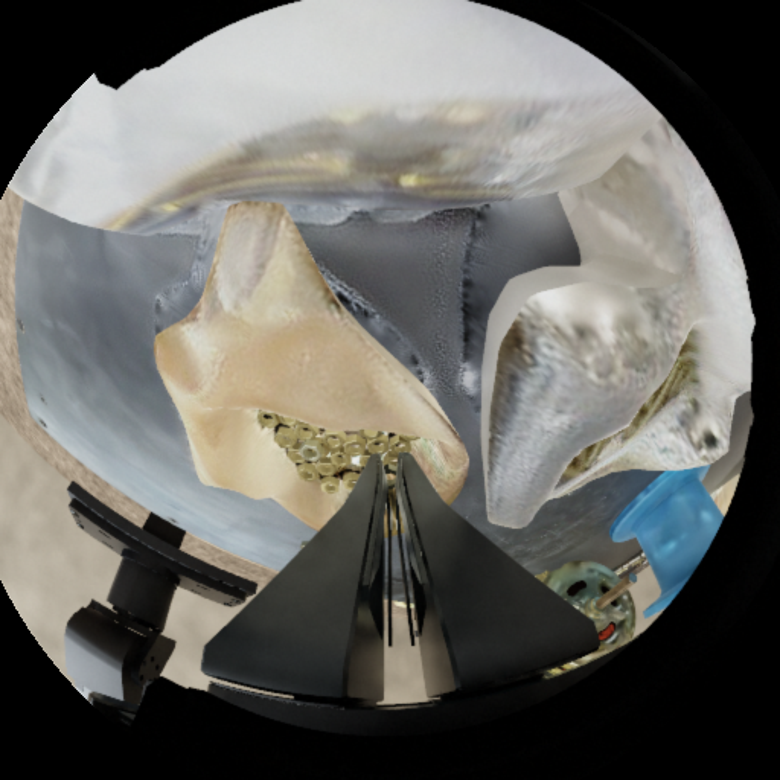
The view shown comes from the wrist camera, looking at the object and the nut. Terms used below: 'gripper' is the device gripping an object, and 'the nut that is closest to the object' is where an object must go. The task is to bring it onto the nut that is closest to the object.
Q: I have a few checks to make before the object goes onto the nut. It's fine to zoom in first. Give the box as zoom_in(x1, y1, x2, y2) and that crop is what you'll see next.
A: zoom_in(330, 350, 510, 530)
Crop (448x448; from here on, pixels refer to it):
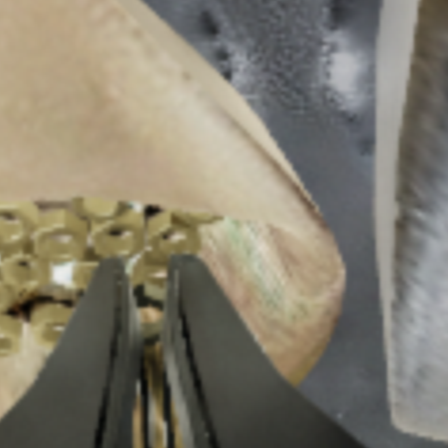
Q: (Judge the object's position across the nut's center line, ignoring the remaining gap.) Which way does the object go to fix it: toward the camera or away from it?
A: Away from the camera, 6 mm.
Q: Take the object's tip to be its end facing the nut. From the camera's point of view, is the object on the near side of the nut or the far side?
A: The near side.
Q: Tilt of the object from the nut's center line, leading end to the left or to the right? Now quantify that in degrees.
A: Right, 2°
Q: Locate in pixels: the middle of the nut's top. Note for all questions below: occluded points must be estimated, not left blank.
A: [25, 273]
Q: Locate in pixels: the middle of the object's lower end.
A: [146, 308]
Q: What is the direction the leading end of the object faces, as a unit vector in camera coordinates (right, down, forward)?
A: [-0.03, -0.28, 0.96]
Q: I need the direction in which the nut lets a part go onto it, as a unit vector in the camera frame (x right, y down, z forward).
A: [-0.03, -0.56, 0.83]
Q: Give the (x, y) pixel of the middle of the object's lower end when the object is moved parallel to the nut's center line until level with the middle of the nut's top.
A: [144, 253]
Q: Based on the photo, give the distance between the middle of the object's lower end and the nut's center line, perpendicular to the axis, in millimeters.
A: 19 mm
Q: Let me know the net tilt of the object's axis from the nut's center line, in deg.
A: 18°
